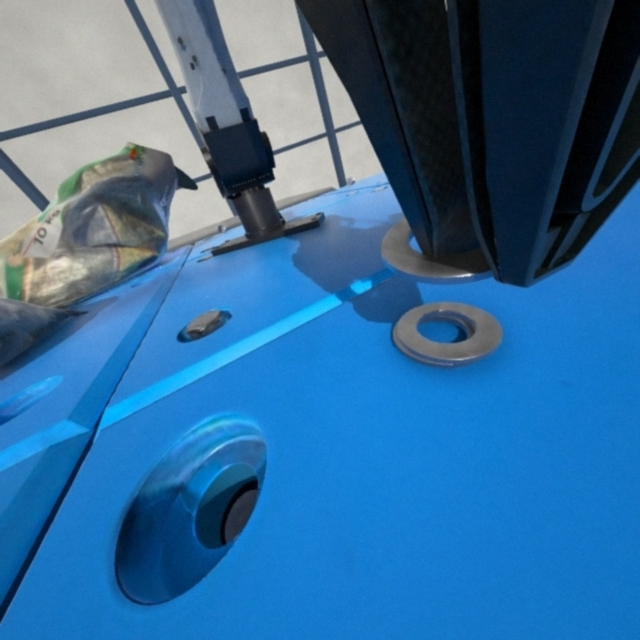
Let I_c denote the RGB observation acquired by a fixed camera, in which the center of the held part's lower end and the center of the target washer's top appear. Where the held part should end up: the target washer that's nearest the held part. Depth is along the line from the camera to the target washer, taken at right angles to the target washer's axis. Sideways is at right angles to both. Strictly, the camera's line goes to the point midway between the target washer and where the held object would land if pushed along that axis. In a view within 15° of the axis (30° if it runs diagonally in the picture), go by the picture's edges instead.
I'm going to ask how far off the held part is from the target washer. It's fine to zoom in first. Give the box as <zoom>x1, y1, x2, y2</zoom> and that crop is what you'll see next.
<zoom>350, 120, 640, 410</zoom>
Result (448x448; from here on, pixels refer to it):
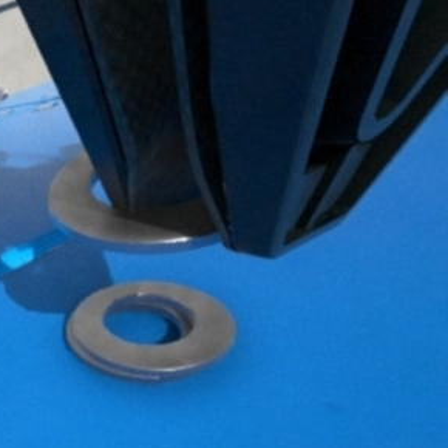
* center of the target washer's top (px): x=145, y=316
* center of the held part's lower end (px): x=153, y=187
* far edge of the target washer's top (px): x=147, y=278
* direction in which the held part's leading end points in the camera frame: [0.35, 0.63, 0.69]
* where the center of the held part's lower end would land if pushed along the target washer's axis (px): x=145, y=340
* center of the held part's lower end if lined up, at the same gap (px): x=152, y=171
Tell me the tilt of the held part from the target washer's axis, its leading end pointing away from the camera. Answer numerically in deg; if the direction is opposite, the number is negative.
13
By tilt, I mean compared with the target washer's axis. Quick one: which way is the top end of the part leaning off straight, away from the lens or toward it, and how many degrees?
Toward the lens, 13°
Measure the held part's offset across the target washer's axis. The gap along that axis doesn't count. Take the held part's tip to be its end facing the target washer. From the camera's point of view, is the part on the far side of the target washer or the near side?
The near side
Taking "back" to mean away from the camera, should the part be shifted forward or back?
back
